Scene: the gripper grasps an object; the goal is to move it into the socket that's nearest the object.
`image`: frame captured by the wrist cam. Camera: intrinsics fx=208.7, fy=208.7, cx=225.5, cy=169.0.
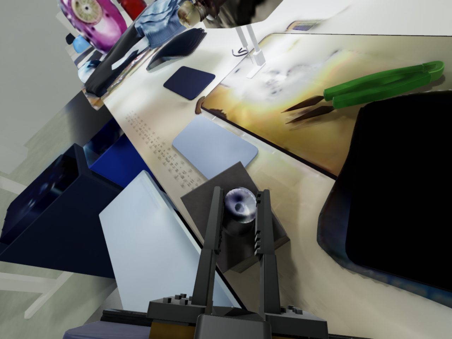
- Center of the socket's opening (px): (235, 217)
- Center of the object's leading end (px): (241, 203)
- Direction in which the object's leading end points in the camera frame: [0.10, -0.12, 0.99]
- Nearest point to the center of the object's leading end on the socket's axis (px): (235, 218)
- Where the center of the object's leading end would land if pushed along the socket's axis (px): (241, 203)

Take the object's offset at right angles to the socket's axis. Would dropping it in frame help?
Yes

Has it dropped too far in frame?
No

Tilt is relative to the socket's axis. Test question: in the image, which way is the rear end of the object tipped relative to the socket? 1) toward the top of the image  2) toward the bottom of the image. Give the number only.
2
